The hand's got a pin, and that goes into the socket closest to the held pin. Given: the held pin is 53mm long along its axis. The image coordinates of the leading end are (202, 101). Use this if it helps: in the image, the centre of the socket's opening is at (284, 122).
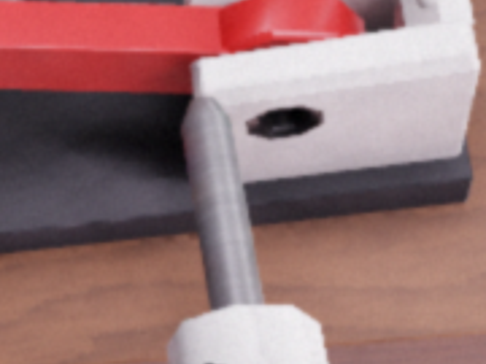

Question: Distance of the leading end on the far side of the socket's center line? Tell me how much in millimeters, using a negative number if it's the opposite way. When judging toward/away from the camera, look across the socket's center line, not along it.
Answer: -11.1
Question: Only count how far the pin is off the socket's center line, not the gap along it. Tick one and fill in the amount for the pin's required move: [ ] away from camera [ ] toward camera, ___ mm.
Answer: Away from camera, 11.1 mm
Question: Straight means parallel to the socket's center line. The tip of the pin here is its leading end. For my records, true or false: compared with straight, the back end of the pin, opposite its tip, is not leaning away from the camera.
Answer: True
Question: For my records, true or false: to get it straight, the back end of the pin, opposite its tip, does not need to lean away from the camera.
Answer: False
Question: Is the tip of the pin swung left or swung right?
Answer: It's swung left.
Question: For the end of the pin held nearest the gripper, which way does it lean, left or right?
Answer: right
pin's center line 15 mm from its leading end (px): (223, 228)
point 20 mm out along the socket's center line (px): (306, 295)
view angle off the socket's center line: 66°
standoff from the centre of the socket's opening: 1.3 mm
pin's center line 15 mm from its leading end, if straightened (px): (216, 236)
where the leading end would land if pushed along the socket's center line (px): (200, 89)
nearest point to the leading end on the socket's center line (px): (285, 133)
